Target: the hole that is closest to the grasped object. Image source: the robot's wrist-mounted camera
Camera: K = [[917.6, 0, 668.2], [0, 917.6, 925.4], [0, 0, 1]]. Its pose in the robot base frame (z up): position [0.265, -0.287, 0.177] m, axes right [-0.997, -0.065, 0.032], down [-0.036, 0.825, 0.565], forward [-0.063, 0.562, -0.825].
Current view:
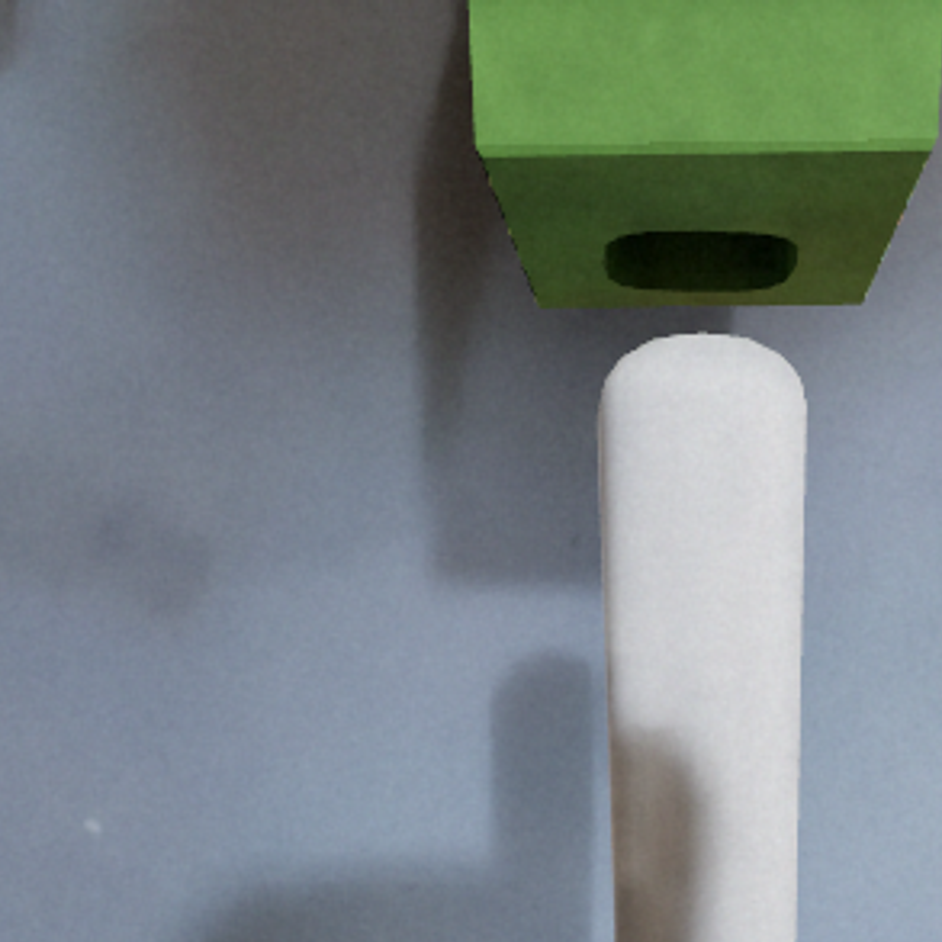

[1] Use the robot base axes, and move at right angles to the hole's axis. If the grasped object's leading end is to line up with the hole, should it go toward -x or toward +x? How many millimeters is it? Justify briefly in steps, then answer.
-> Move to the right ≈ -0.1 mm, along [-1.00, -0.08, 0.06]
Move further from the camera ≈ 14.1 mm, along [-0.08, 0.34, -0.94]
x: -0.1 × -1.0 + 14.1 × -0.08 = -1.0 mm
=> -x, 1.0 mm
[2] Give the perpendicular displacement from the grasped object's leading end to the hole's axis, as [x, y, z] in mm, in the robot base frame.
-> [-1.1, 4.8, -13.2]
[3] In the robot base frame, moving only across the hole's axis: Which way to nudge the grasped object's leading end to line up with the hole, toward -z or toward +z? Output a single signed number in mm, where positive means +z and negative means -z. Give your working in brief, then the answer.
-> Move to the right ≈ -0.1 mm, along [-1.00, -0.08, 0.06]
Move further from the camera ≈ 14.1 mm, along [-0.08, 0.34, -0.94]
z: -0.1 × 0.06 + 14.1 × -0.94 = -13.3 mm
=> -13.3
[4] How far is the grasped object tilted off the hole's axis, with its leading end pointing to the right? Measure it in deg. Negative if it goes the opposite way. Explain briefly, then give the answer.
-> Leading end at (700, 339)
50 mm back along its center line: (702, 859)
If it were straight, that would be at (697, 860)
The difference has a component of 5.5 px to the right
At about 9.22 px/mm, that's 5.5 / 9.22 = 0.6 mm
Its back end leans asin(0.6 / 50) = 1° that way, so its leading end points to the left
=> -1
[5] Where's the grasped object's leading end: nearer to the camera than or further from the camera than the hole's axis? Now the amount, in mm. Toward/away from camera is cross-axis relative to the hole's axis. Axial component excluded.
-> nearer, 14.1 mm
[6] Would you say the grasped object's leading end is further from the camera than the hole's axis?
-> no
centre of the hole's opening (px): (700, 263)
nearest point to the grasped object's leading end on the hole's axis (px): (699, 387)
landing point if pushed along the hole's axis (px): (701, 194)
